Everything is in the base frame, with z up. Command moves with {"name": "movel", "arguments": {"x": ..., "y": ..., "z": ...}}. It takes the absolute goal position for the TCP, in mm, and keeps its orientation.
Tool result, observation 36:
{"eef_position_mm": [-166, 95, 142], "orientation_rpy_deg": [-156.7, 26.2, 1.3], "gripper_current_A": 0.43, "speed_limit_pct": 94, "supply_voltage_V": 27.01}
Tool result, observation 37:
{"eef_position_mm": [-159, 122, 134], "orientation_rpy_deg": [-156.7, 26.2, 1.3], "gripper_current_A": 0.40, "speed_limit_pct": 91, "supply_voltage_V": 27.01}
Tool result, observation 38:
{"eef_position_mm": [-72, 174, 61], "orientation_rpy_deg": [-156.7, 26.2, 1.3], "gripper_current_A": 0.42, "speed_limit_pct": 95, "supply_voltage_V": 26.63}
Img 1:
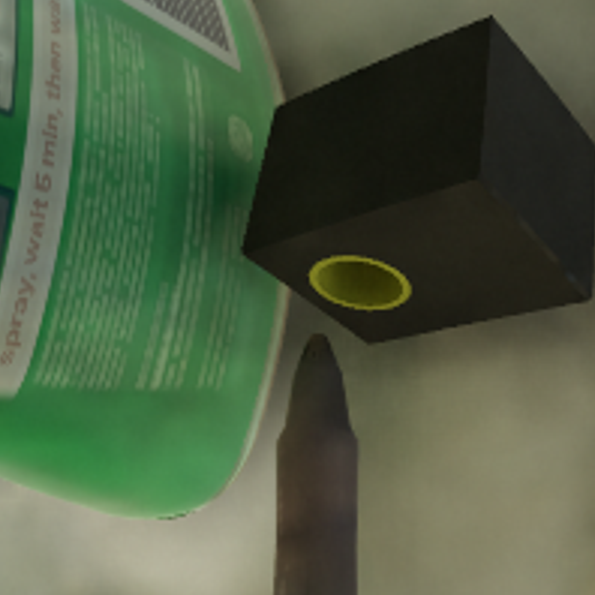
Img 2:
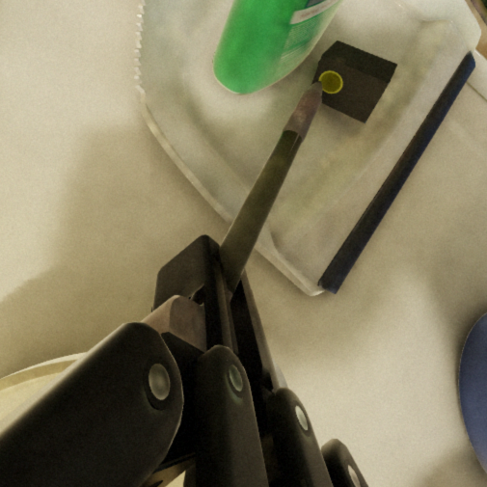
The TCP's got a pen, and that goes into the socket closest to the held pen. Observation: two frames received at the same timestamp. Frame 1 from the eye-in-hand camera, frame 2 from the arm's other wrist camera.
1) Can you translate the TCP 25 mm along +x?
{"name": "movel", "arguments": {"x": -47, "y": 174, "z": 61}}
